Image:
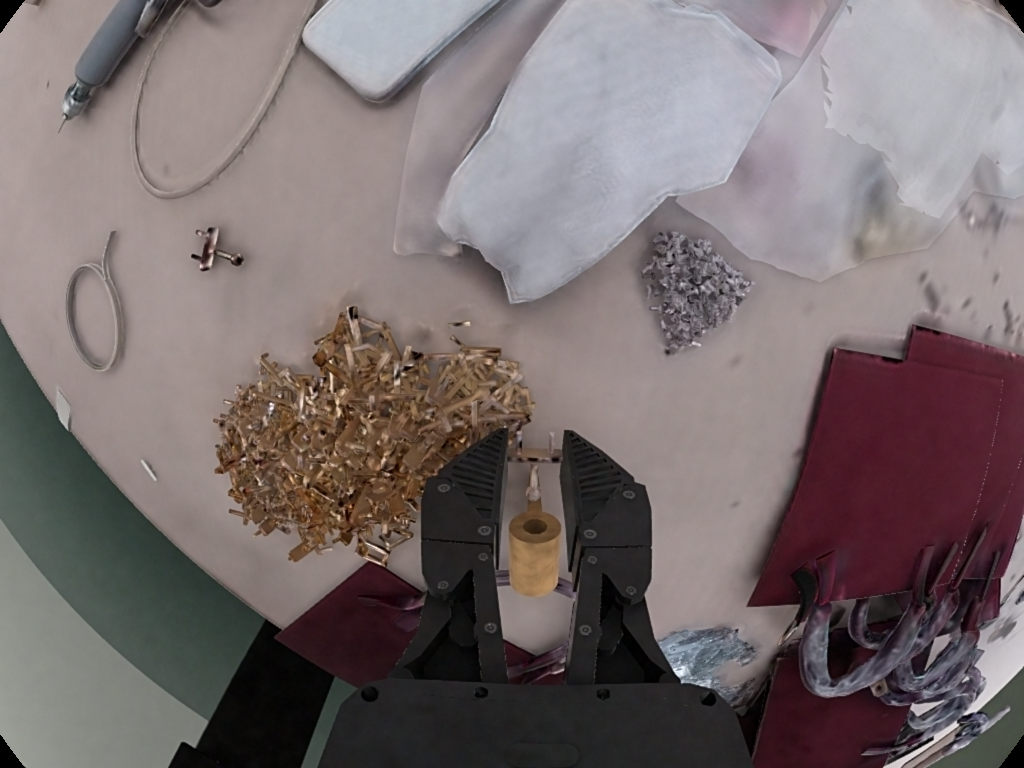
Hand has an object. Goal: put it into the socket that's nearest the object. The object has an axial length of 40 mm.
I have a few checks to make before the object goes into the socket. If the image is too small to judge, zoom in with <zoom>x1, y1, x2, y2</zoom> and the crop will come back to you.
<zoom>490, 420, 610, 540</zoom>
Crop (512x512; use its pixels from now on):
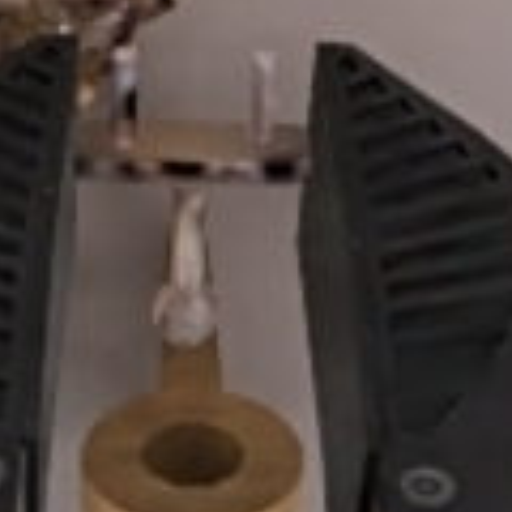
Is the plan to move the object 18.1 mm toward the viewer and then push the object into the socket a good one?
Not yet. Tilt the object's rear end 5.3 degrees away from the viewer, pivoting on its leading end. Then make that move, and guide it straight in.
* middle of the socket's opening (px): [192, 454]
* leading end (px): [185, 336]
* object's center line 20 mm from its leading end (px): [190, 203]
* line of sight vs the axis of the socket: 50.5 degrees
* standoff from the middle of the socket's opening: 3.5 mm
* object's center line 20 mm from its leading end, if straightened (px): [188, 193]
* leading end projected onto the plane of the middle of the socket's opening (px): [185, 359]
